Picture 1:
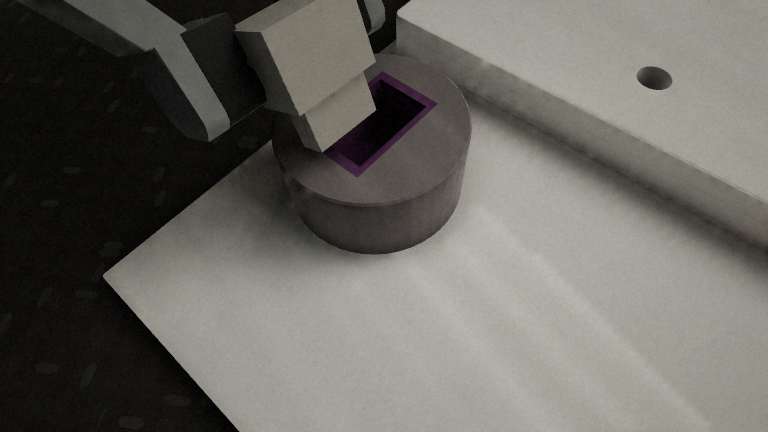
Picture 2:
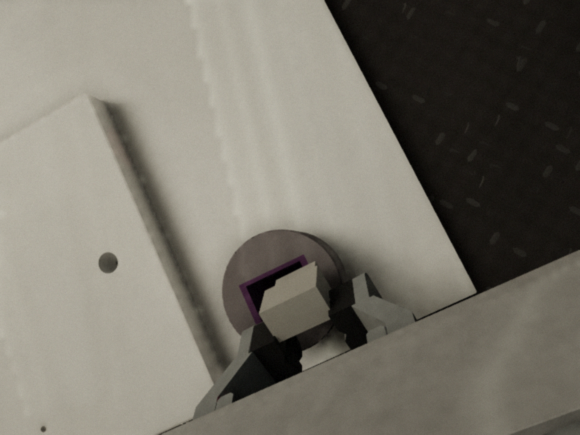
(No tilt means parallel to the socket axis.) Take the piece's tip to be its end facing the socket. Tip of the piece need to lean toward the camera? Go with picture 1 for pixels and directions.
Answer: No
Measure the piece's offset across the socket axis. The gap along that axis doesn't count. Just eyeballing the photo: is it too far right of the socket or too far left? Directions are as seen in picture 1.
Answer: It's too far left.
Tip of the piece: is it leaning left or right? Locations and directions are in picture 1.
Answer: Right.
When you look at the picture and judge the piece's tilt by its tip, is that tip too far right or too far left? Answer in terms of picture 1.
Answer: The tip is too far right.
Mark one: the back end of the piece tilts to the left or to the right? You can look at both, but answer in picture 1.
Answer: left
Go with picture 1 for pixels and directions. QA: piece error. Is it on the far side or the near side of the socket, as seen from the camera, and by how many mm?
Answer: Near side, 7.4 mm
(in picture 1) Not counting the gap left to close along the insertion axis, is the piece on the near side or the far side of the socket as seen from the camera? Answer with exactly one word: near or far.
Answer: near
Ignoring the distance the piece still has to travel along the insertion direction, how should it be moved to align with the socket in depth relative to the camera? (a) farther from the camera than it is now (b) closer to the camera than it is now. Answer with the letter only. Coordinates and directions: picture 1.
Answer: a
